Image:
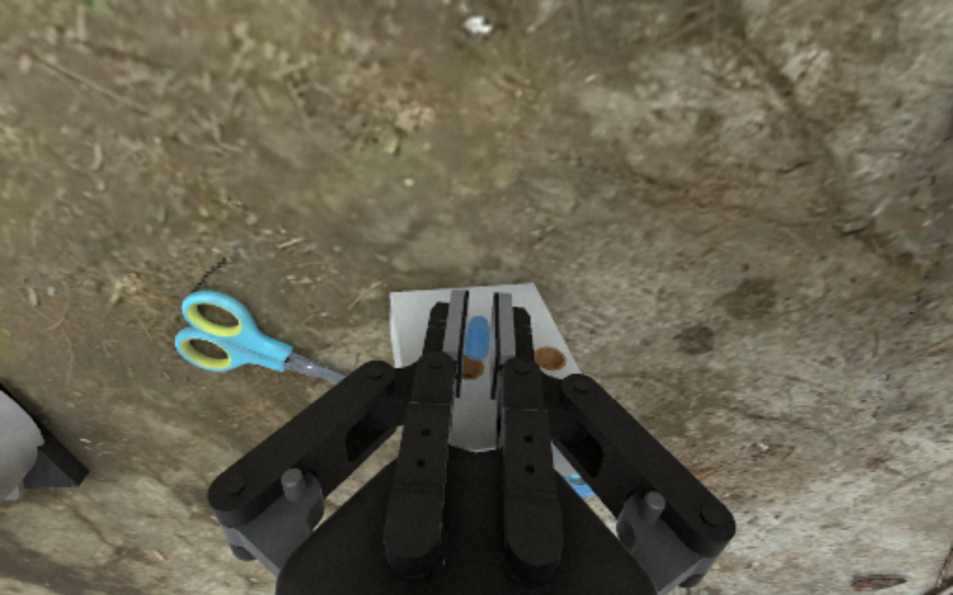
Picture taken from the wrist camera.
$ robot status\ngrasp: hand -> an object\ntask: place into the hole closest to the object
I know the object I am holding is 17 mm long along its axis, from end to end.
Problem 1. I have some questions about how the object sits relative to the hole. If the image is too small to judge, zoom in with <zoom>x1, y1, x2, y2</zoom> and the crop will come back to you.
<zoom>380, 270, 570, 460</zoom>
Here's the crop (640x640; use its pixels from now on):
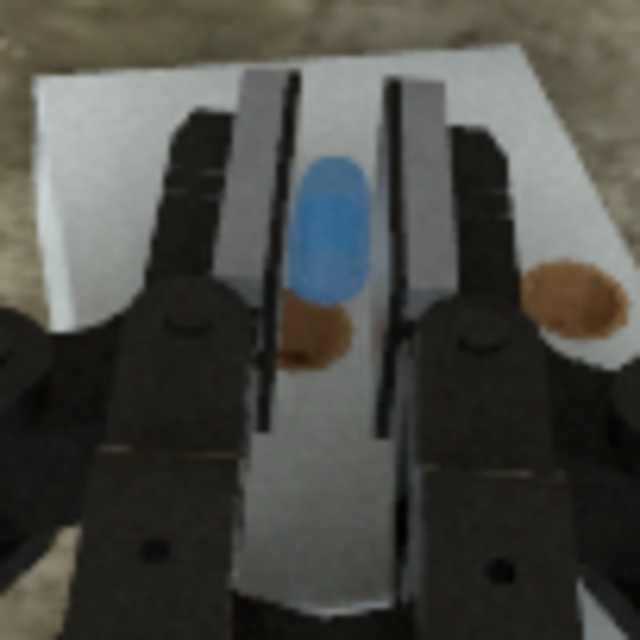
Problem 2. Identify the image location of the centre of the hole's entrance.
(294, 328)
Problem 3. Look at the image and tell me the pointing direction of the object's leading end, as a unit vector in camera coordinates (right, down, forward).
[-0.07, 0.74, 0.67]
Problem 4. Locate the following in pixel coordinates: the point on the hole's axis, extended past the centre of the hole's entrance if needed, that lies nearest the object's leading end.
(300, 281)
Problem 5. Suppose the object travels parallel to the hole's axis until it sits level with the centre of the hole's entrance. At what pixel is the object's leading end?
(319, 320)
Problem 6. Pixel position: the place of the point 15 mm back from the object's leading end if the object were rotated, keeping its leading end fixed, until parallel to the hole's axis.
(337, 182)
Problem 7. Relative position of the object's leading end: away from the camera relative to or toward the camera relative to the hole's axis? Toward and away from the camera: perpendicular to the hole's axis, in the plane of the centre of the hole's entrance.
Away
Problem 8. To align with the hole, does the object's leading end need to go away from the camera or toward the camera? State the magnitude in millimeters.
Toward, 2.0 mm
